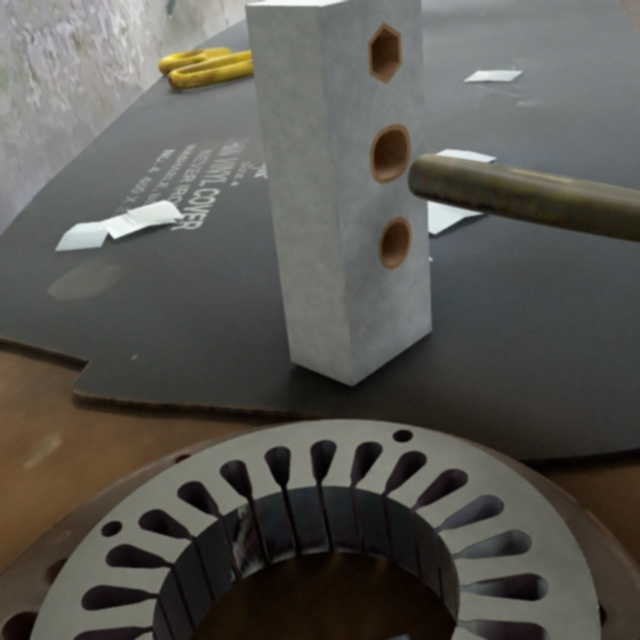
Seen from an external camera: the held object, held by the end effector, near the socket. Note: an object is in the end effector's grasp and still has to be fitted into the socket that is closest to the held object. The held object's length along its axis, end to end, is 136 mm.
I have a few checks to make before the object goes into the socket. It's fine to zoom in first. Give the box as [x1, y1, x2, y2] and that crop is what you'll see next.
[330, 30, 620, 320]
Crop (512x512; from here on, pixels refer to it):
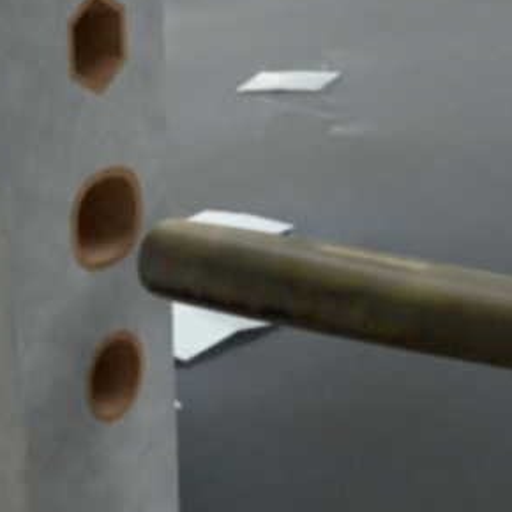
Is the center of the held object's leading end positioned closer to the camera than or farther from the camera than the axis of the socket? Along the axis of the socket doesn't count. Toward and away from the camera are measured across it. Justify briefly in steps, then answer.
Leading end at [153, 255], socket at [107, 218]
Gap along the axis ≈ 6.5 mm
Pushed straight in, it lands at [117, 249]
Its miss has a component of 15.8 px farther from the camera
Scale that way ≈ 4.06 px/mm
Offset = 15.8 / 4.06 = 3.9 mm
Final answer: farther
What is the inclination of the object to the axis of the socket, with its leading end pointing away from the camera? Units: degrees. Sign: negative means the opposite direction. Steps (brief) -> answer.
If it were straight, the object would be seen about 55° from end-on
It's seen about 56° from end-on
Its back end leans 56 - 55 = 1° farther from the camera, so its leading end points closer to the camera
Final answer: -1
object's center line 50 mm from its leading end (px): [483, 318]
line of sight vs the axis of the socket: 53°
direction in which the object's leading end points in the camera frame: [-0.74, -0.27, 0.62]
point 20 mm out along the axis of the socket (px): [222, 237]
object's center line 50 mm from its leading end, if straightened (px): [482, 312]
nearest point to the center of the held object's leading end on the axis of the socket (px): [143, 224]
